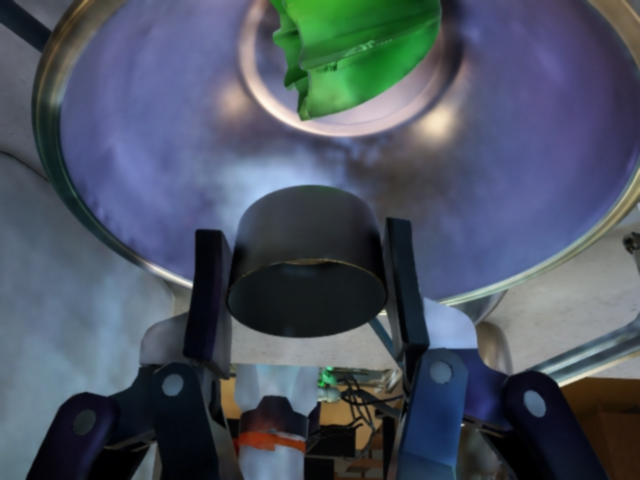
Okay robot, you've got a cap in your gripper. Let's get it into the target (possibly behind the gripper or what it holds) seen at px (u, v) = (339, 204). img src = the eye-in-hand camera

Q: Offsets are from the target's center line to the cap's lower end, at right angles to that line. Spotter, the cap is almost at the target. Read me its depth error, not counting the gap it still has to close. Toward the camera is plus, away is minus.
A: +17.1 mm

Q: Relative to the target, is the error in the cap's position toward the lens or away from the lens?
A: Toward the lens

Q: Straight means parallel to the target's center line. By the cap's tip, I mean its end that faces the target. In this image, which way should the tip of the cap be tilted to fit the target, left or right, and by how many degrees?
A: Right, 4 degrees

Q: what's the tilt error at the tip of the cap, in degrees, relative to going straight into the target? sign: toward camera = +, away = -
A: -5°

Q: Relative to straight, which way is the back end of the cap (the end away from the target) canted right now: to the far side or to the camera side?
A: Camera side

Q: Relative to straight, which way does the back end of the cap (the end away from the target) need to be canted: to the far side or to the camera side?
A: Far side

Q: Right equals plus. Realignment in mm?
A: 10.0 mm

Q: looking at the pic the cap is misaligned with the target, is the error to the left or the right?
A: to the left
